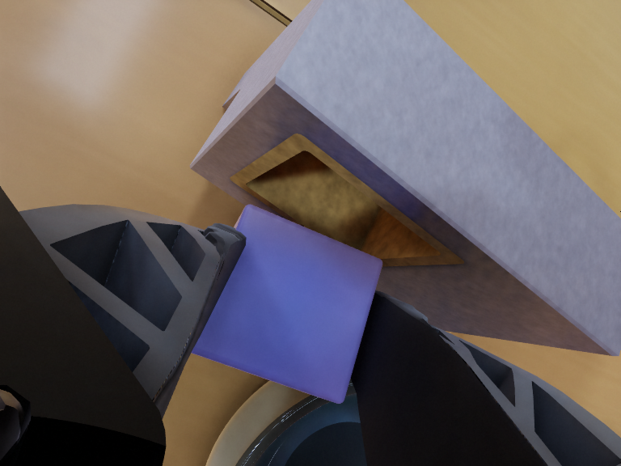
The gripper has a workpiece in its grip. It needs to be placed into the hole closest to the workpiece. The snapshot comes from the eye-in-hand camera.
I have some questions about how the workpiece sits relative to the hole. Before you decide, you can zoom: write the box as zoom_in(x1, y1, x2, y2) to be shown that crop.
zoom_in(90, 86, 470, 466)
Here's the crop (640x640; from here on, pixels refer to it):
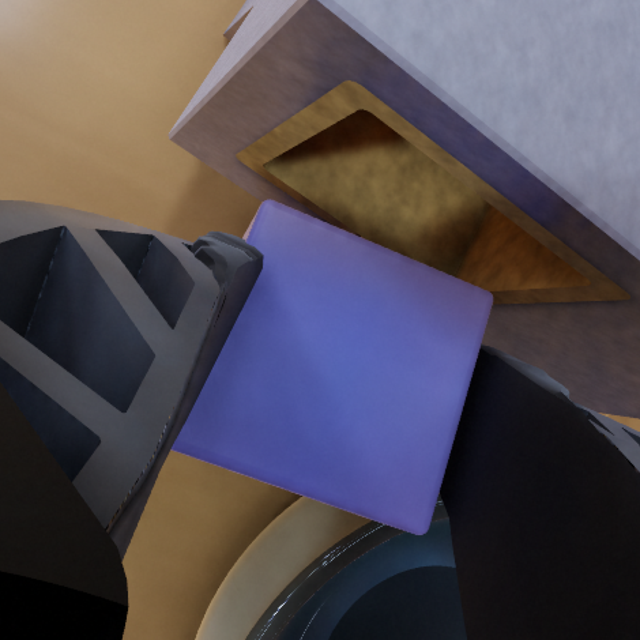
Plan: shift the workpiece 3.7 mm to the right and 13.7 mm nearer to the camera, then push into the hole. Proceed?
No. Tilt the workpiece's rear end 8.5 degrees to the left, pivoting on its leading end. Roll it 12.0 degrees clockwise, as seen from its rear end. Then make that move, and slide it straight in.
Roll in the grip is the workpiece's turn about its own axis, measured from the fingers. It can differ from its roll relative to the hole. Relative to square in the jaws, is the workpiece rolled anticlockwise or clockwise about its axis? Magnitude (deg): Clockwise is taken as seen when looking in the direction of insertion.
1.3 degrees clockwise
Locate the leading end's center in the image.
[352, 270]
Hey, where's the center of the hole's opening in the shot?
[412, 220]
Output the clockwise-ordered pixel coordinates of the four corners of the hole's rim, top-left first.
[260, 166], [363, 106], [595, 285], [444, 294]
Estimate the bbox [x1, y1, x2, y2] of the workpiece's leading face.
[234, 193, 498, 325]
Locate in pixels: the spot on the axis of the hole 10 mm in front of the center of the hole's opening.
[374, 293]
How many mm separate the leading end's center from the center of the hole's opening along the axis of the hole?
4.9 mm
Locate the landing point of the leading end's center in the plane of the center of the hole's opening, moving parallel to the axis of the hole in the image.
[369, 238]
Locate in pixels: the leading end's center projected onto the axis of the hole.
[394, 255]
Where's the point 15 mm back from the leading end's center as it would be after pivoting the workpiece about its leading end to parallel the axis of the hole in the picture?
[298, 371]
